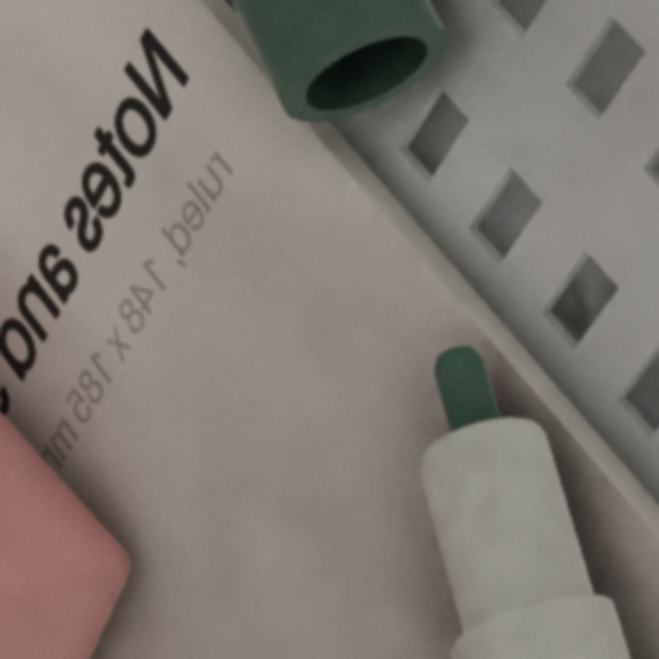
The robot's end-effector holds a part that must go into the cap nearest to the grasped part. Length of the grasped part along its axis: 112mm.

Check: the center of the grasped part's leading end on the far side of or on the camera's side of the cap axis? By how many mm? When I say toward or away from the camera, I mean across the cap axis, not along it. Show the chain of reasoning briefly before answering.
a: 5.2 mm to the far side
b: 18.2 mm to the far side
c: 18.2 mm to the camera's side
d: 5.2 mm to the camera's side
Leading end at [454, 350], cap at [367, 73]
Gap along the axis ≈ 21.5 mm
Pushed straight in, it lands at [339, 114]
Its miss has a component of 25.3 px away from the camera
Scale that way ≈ 4.91 px/mm
Offset = 25.3 / 4.91 = 5.2 mm
So: a

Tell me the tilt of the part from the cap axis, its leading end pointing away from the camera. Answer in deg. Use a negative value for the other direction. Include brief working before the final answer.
If it were straight, the part would be seen about 75° from end-on
It's seen about 65° from end-on
Its back end leans 75 - 65 = 10° towards the camera, so its leading end points away from the camera
So: 10

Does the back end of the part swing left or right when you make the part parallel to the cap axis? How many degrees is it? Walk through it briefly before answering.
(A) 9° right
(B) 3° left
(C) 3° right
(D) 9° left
Leading end at [454, 350]
20 mm back along its center line: [522, 589]
If it were straight, that would be at [568, 583]
The difference has a component of 43.2 px left
At about 13.66 px/mm, that's 43.2 / 13.66 = 3.2 mm
Its back end leans asin(3.2 / 20) = 9° that way, so its leading end points right
So: A

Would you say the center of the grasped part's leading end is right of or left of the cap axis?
left

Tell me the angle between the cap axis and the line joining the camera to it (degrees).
67°

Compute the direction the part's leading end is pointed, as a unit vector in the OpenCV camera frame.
[-0.30, -0.86, 0.42]

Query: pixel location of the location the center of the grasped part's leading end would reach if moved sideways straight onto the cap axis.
[486, 315]
